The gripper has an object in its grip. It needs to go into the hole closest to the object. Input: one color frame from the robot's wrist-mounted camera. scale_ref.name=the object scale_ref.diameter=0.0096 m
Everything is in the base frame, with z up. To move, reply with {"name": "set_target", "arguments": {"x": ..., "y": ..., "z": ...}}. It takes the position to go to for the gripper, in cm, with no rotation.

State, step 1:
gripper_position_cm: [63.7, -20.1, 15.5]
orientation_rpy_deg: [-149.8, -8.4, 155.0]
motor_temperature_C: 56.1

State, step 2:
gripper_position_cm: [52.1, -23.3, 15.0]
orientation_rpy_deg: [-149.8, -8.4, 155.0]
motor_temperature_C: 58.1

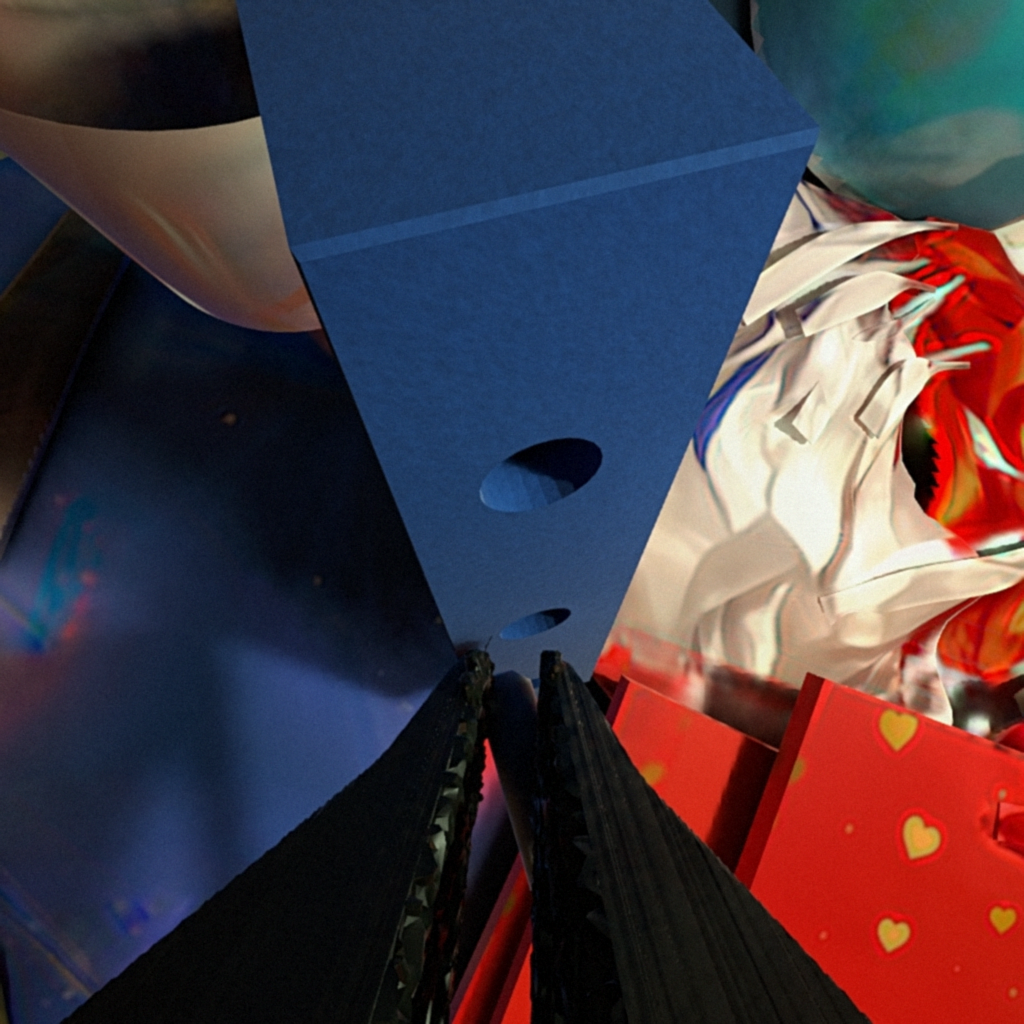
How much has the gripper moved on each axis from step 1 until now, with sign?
[-11.6, -3.2, -0.5]
